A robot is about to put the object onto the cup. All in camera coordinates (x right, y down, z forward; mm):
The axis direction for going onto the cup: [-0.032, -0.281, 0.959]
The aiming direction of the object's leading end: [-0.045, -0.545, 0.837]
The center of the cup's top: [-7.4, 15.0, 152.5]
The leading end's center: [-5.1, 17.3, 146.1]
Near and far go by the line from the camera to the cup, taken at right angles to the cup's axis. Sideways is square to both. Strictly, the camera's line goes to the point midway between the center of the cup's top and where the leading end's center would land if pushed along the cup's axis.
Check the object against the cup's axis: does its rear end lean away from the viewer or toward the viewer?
Away
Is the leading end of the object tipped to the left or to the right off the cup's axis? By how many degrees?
Left, 1.4°
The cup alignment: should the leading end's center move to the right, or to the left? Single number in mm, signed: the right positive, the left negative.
-2.1
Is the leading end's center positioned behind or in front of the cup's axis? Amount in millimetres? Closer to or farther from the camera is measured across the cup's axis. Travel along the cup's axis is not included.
Behind, 0.4 mm
